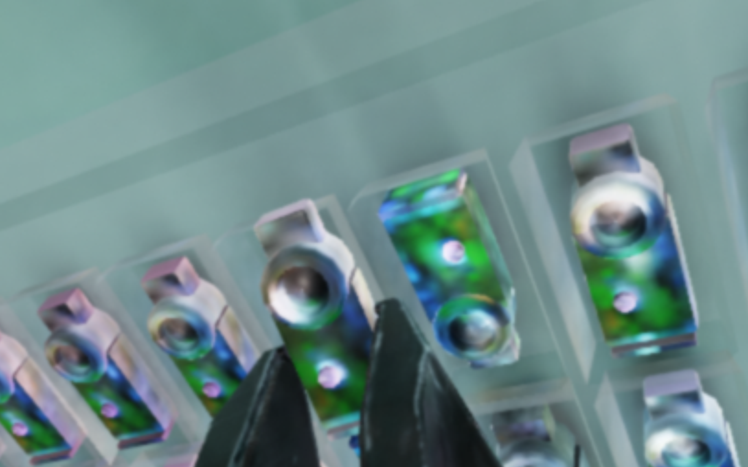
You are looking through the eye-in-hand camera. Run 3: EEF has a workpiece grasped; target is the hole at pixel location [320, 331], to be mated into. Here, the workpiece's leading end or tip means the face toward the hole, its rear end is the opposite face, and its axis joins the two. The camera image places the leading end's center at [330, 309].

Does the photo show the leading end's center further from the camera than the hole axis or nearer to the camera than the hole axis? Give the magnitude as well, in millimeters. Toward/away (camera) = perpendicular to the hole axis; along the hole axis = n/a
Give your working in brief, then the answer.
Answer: Leading end at [330, 309], hole at [320, 331]
Gap along the axis ≈ 8.9 mm
Pushed straight in, it lands at [344, 275]
Its miss has a component of 61.0 px nearer to the camera
Scale that way ≈ 4.98 px/mm
Offset = 61.0 / 4.98 = 12.2 mm
Answer: nearer, 12.2 mm

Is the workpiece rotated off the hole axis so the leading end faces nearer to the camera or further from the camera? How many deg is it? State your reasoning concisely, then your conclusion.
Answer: If it were straight, the workpiece would be seen about 39° from end-on
It's seen about 24° from end-on
Its rear end leans 39 - 24 = 15° nearer to the camera, so its leading end points further from the camera
Answer: further, 15°

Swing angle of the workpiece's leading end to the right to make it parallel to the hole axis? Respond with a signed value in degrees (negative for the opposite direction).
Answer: 0

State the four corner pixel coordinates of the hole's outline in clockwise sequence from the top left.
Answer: [205, 243], [327, 207], [427, 412], [315, 431]

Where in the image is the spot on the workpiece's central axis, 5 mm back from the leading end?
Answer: [325, 322]

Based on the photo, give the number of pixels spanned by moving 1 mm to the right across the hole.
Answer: 6.2

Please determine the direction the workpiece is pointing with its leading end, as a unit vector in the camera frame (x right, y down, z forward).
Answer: [0.17, -0.42, 0.89]

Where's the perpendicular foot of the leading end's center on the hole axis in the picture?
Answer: [306, 366]
